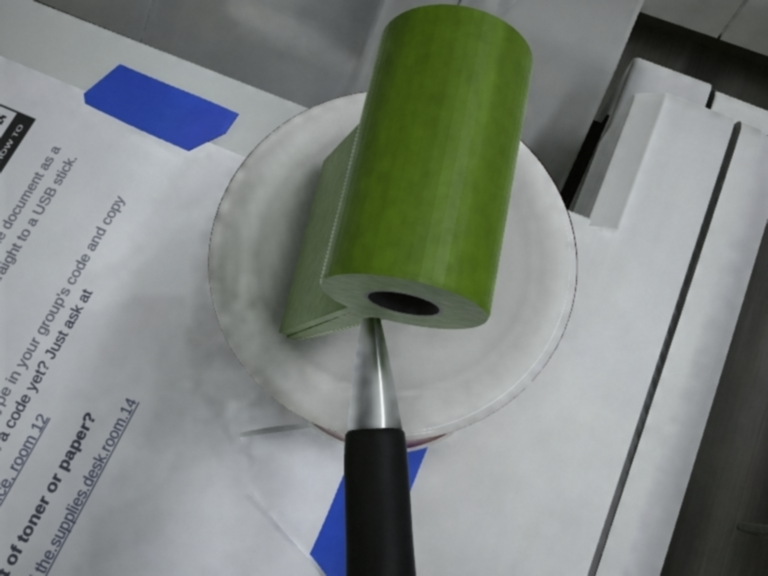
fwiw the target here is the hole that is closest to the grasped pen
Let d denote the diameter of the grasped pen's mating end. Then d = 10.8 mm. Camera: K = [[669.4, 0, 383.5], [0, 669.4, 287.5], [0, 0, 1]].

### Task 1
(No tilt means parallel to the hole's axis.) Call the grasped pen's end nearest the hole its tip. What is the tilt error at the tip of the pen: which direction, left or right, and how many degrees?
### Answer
Left, 14°
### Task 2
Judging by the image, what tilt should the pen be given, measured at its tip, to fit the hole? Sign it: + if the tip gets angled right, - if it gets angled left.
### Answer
14°
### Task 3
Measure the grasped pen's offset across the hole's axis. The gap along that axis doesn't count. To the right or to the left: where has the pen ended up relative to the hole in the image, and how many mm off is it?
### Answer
To the left, 4.8 mm
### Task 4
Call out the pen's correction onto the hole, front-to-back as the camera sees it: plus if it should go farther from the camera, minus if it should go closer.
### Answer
-9.3 mm
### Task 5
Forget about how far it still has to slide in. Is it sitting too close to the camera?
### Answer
No
